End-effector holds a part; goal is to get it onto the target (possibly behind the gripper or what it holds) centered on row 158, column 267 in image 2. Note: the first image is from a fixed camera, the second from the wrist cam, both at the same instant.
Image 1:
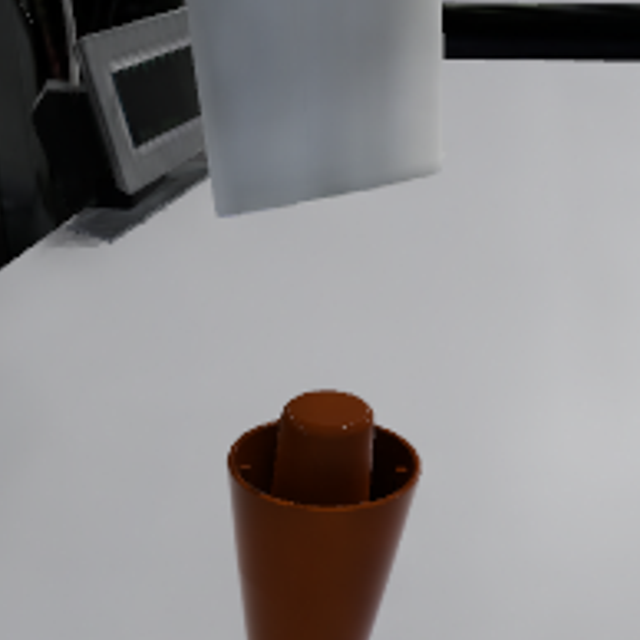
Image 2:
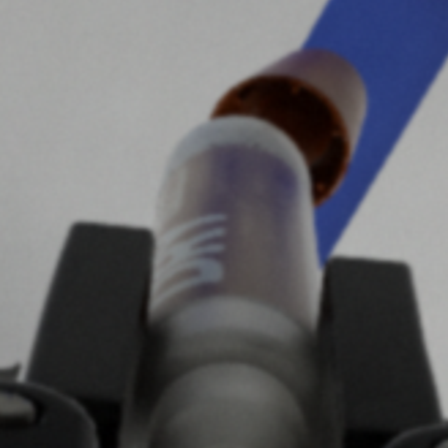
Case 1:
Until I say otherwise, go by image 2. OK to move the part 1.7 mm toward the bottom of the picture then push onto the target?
No. Swing the part's back end 14° to the left and 6° toward the bottom of the picture, pivoting on its leading end. Then make that move, and guide it straight on.
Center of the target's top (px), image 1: [328, 407]
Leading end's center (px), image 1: [326, 195]
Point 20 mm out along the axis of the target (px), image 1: [352, 153]
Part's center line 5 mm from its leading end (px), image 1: [320, 118]
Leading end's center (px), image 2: [236, 187]
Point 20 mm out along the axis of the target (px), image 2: [227, 207]
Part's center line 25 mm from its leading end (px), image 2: [234, 236]
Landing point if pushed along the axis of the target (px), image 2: [270, 145]
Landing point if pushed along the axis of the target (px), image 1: [310, 407]

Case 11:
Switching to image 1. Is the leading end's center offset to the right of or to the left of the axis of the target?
Left
